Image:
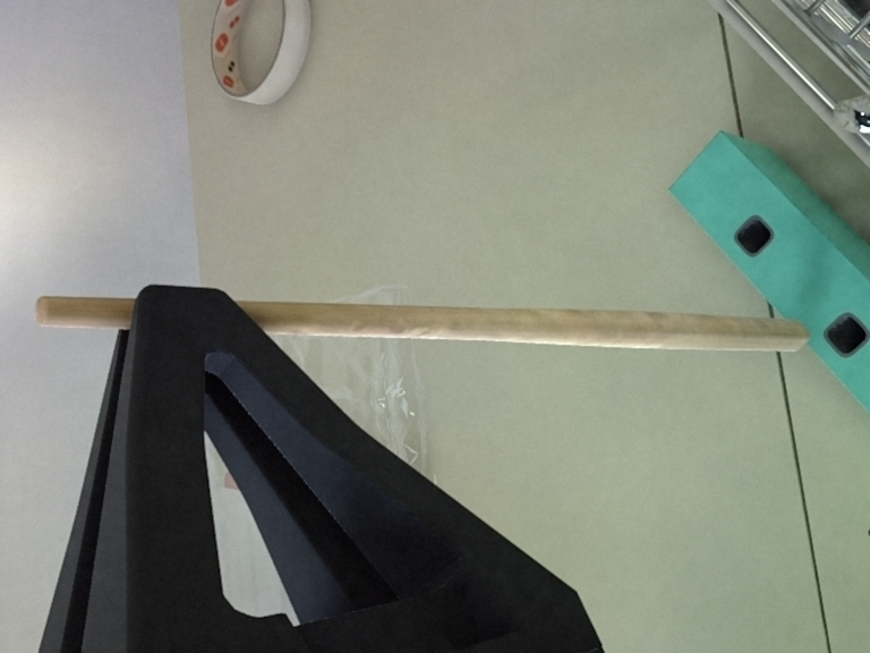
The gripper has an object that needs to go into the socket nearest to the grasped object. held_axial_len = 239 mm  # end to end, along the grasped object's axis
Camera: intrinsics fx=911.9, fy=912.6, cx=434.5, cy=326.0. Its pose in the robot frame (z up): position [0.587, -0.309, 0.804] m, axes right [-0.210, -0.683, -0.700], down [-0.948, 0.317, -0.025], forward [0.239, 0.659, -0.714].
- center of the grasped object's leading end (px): (796, 335)
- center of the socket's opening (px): (846, 335)
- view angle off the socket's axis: 20.2 degrees
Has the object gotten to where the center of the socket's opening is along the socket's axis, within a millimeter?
no
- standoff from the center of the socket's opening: 6 mm
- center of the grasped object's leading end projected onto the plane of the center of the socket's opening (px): (803, 335)
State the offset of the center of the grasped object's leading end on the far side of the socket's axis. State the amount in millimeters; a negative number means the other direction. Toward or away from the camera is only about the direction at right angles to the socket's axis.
+14
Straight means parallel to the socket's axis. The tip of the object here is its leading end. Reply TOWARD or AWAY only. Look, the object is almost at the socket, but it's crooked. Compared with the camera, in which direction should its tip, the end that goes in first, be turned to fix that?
AWAY
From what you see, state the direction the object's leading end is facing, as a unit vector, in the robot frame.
[-0.01, -0.04, -1.00]
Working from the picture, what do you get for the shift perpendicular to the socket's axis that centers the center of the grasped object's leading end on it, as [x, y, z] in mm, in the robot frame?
[-4.0, -13.1, 0.0]
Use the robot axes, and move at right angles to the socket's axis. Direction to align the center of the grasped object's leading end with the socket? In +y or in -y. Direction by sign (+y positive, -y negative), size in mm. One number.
-13
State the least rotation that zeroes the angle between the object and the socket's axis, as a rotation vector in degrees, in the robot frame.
[2, -1, 0]
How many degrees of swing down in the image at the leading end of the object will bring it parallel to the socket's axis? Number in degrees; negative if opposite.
+0.3
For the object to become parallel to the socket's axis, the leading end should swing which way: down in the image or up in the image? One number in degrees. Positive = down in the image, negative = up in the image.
+0.3
